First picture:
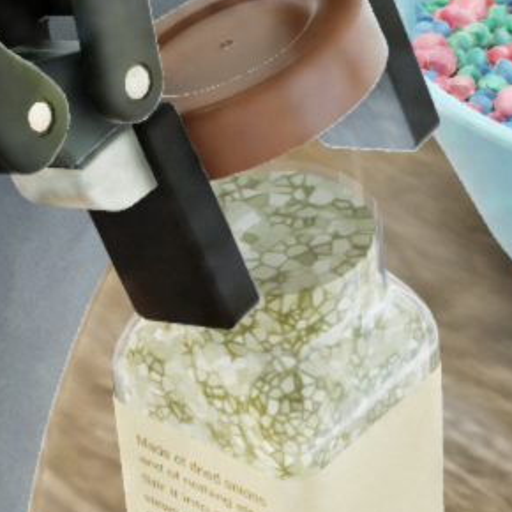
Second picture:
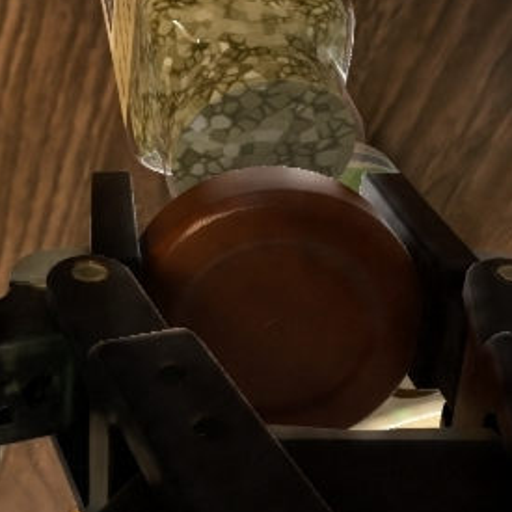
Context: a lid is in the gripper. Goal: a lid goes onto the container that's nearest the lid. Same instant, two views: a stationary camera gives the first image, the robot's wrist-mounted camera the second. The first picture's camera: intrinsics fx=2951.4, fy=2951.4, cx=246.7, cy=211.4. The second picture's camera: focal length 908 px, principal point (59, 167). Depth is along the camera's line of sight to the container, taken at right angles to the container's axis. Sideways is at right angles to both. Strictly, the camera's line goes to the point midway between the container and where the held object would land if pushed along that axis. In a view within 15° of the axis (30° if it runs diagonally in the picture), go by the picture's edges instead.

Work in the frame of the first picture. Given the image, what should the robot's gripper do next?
Tilt the lid's back end 20° to the right and 9° toward the viewer, pivoting on its leading end. Move the lid 7.9 mm away from the viewer. Then guide it straight on.
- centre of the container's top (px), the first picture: (268, 225)
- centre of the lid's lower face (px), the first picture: (254, 104)
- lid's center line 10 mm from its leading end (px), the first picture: (227, 49)
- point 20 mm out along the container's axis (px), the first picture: (261, 121)
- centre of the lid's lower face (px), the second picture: (262, 294)
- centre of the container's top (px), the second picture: (264, 160)
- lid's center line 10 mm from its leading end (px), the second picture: (273, 325)
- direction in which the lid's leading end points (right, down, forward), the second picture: [0.04, -0.33, 0.94]
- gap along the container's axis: 28.6 mm
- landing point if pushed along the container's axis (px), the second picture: (225, 179)
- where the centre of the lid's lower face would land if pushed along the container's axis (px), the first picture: (264, 254)
